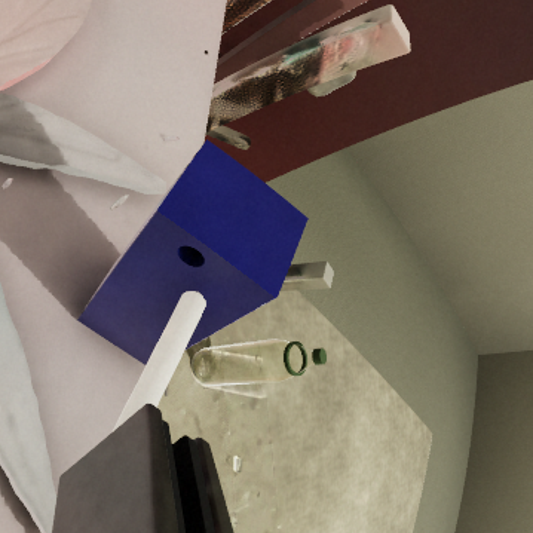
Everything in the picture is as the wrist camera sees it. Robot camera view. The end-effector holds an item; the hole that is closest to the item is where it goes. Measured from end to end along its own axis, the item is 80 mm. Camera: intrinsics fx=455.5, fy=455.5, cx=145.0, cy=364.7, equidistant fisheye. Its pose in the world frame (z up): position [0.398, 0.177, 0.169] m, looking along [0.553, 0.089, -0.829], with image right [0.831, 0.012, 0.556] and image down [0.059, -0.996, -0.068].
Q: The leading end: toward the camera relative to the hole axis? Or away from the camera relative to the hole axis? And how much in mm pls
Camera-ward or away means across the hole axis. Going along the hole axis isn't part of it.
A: 9 mm away
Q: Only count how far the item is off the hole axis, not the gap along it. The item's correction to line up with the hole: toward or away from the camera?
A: Toward
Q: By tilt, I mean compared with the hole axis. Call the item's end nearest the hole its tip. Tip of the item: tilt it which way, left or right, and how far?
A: 2° to the right
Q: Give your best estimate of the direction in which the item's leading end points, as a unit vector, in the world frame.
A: [0.49, 0.87, 0.03]
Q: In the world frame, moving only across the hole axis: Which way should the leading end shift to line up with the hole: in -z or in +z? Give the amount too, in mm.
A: 5 mm +z
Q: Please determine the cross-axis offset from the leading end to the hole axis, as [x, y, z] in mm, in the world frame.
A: [-8.0, 5.0, 4.8]
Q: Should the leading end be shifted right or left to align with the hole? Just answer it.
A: left
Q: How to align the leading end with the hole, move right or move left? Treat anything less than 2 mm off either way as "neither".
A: left
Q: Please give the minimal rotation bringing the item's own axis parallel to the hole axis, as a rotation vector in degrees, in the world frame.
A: [-2, 1, -3]
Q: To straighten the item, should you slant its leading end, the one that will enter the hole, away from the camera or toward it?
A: away
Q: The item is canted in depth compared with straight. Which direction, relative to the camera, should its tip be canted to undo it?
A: Away from the camera
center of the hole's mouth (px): (190, 256)
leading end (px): (196, 295)
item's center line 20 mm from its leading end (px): (165, 357)
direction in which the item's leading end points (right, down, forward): [0.43, -0.84, 0.32]
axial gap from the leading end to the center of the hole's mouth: 4 mm
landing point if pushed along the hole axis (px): (202, 284)
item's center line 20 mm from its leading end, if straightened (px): (164, 354)
